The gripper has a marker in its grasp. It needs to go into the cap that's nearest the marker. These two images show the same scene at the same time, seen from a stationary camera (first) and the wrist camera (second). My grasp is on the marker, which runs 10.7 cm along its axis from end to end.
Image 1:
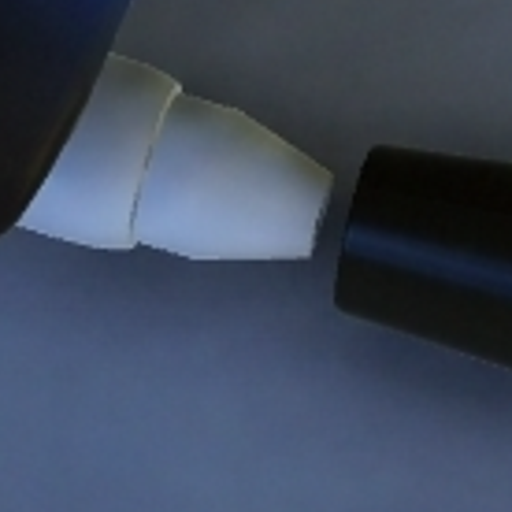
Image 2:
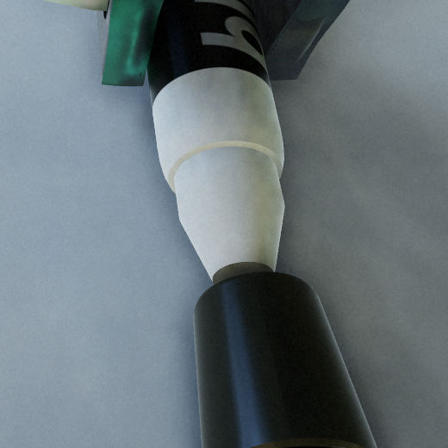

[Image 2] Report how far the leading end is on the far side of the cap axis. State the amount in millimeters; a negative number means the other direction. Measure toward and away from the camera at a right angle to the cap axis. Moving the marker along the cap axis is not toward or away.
-2.3
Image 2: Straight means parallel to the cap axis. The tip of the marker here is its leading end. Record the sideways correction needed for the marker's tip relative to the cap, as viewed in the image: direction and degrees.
Right, 2°
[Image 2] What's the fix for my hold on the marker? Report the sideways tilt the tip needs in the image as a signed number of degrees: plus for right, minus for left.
2°
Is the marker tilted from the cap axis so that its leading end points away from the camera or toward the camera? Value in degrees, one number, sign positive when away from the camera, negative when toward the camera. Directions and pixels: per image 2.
4
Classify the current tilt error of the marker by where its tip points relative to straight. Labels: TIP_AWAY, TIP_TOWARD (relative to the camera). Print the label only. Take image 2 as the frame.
TIP_AWAY
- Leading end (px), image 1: (321, 215)
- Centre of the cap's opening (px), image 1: (356, 227)
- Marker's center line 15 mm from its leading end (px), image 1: (166, 169)
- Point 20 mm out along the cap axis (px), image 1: (149, 178)
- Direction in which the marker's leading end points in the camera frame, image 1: [0.95, 0.28, -0.14]
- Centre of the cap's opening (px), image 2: (255, 306)
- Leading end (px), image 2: (243, 277)
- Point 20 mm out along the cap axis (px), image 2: (227, 185)
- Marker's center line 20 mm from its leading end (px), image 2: (220, 152)
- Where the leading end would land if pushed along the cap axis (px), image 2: (247, 298)
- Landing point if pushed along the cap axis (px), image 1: (353, 223)
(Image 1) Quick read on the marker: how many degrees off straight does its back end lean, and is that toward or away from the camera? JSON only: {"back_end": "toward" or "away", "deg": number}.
{"back_end": "toward", "deg": 3}
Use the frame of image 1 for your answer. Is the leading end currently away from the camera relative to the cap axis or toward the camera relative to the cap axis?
Toward
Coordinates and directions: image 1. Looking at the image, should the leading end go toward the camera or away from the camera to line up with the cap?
Away
